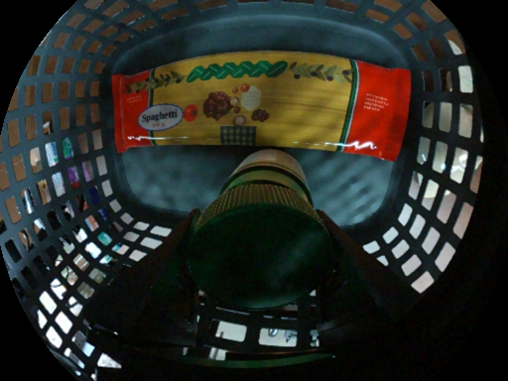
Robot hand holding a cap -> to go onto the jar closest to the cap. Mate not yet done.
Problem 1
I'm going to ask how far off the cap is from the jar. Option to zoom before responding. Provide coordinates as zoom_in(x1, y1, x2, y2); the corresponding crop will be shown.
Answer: zoom_in(120, 80, 340, 300)
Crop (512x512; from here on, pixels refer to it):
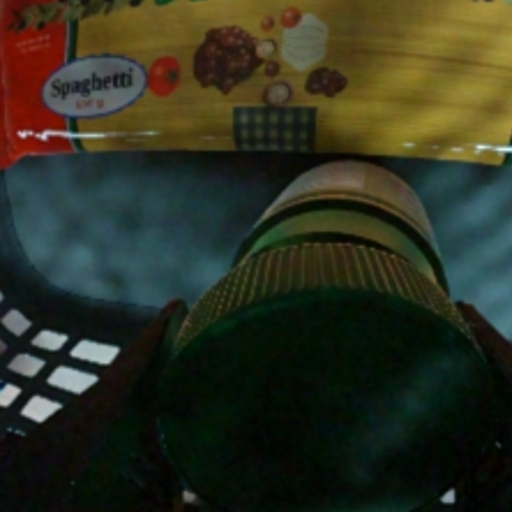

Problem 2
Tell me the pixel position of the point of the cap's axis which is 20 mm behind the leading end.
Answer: x=328, y=450

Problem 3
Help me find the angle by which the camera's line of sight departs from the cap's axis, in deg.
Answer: 39°

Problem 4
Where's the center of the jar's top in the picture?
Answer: x=329, y=344

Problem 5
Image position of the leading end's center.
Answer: x=323, y=385

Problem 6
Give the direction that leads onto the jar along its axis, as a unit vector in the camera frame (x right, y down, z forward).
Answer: [0.15, -0.39, 0.91]

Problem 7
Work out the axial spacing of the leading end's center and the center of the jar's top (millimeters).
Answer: 15.2 mm

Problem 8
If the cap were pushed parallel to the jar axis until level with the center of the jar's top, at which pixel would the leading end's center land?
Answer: x=331, y=346

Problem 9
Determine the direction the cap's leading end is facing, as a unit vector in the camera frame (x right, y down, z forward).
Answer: [-0.02, -0.36, 0.93]

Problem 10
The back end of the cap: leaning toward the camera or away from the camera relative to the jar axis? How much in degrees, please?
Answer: toward, 4°

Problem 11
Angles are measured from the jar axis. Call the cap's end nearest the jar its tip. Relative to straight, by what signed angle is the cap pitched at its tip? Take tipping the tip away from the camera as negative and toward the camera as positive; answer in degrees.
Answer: -4°

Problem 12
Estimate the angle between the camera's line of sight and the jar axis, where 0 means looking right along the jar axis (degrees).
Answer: 35°

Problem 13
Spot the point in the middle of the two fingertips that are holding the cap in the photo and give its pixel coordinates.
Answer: x=322, y=321

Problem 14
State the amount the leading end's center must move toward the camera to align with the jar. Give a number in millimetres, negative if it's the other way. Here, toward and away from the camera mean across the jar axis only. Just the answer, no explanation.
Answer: +0.7
